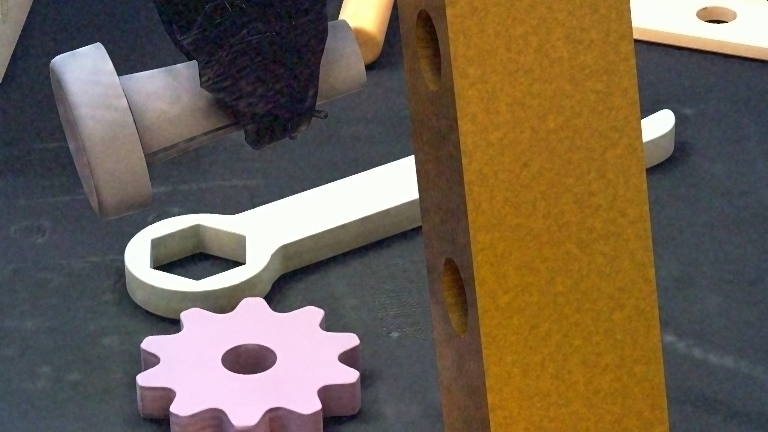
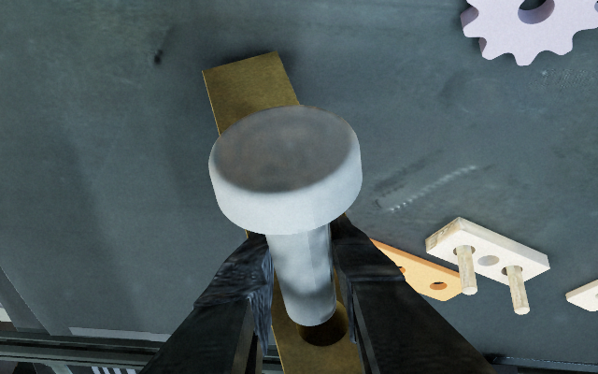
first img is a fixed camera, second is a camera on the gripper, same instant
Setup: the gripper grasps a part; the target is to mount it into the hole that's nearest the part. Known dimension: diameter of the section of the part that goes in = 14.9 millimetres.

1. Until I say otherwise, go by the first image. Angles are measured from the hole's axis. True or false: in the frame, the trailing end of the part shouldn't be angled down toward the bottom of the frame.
True

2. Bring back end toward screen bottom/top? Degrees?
Toward screen top, 8°

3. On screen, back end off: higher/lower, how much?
Lower, 8°

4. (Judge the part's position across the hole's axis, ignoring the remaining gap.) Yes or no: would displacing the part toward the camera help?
No

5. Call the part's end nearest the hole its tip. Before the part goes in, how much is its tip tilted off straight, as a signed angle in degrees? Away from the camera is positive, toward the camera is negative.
-3°

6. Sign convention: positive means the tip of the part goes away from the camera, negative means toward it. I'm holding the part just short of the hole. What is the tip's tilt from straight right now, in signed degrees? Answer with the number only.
-3

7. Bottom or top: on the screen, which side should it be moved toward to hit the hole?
bottom
